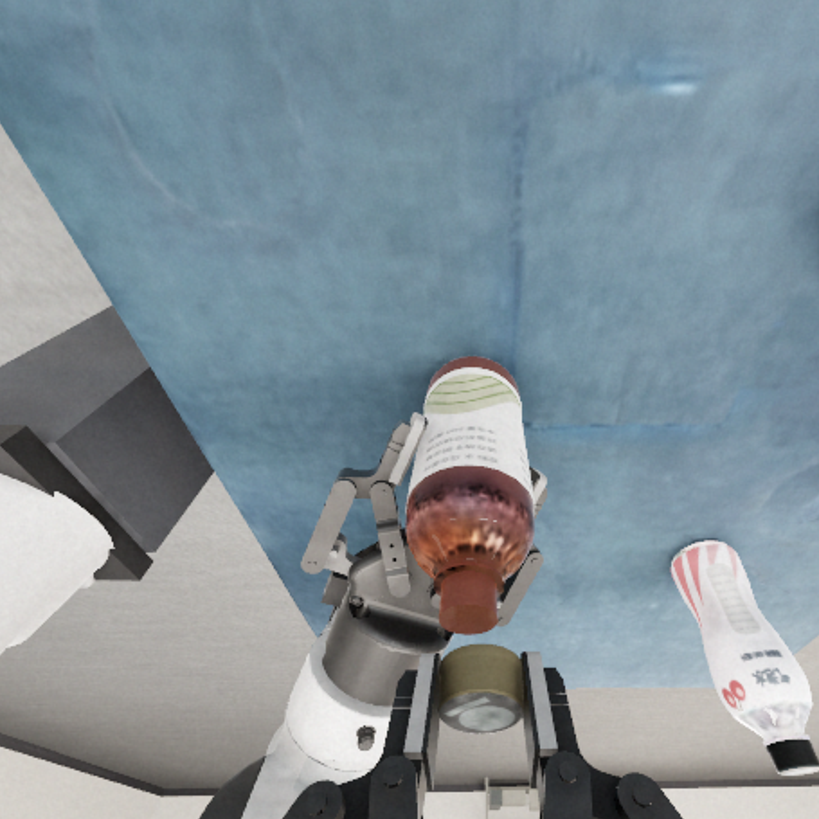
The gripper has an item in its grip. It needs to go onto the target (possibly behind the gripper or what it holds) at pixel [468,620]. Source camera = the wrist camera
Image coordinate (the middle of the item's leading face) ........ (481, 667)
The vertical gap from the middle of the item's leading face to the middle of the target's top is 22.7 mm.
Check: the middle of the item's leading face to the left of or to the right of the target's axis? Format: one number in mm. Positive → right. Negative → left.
5.4
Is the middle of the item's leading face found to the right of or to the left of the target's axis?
Right
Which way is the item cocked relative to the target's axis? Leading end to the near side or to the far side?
Far side
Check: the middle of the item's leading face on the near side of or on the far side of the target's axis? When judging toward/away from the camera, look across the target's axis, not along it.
Near side
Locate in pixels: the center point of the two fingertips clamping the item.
(481, 682)
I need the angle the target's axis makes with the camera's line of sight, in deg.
60.5°
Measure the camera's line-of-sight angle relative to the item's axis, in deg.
58.6°
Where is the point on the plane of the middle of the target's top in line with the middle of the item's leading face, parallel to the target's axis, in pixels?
(481, 613)
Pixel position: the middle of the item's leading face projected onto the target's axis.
(466, 673)
